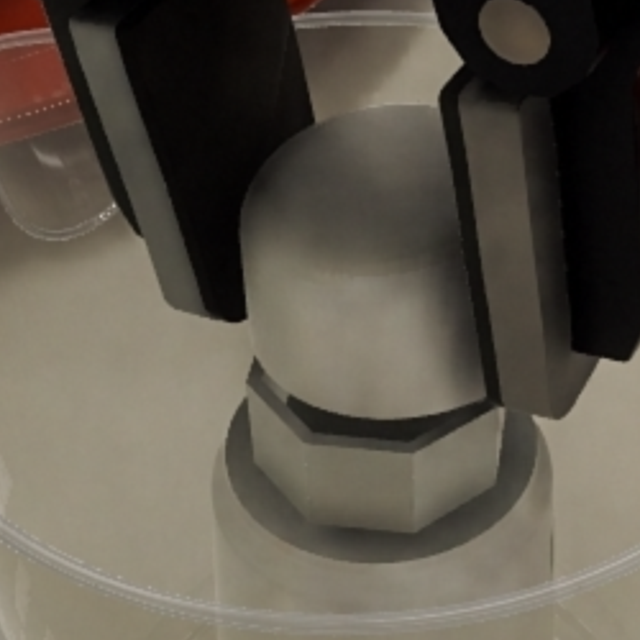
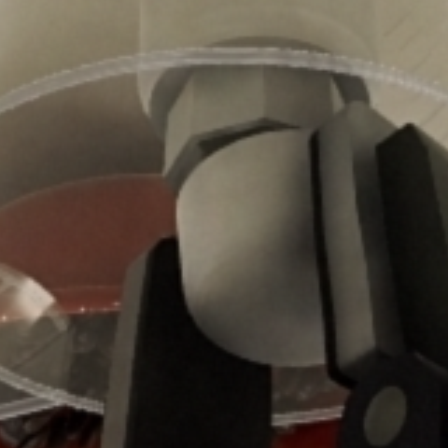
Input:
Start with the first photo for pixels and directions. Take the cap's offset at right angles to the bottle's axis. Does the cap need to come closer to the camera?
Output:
Yes.

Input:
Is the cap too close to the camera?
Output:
No.

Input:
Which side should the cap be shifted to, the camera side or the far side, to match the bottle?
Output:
The camera side, 5 mm.

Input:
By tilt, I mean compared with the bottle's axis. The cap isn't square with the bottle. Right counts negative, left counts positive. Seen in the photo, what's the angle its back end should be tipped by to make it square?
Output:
-6.8°

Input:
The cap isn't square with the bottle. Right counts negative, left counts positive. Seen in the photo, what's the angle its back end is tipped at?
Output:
6.8°

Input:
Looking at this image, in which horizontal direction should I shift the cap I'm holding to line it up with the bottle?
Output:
To the left.

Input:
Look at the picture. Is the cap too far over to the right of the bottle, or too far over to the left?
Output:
right

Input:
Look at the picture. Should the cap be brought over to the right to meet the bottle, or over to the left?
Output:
left
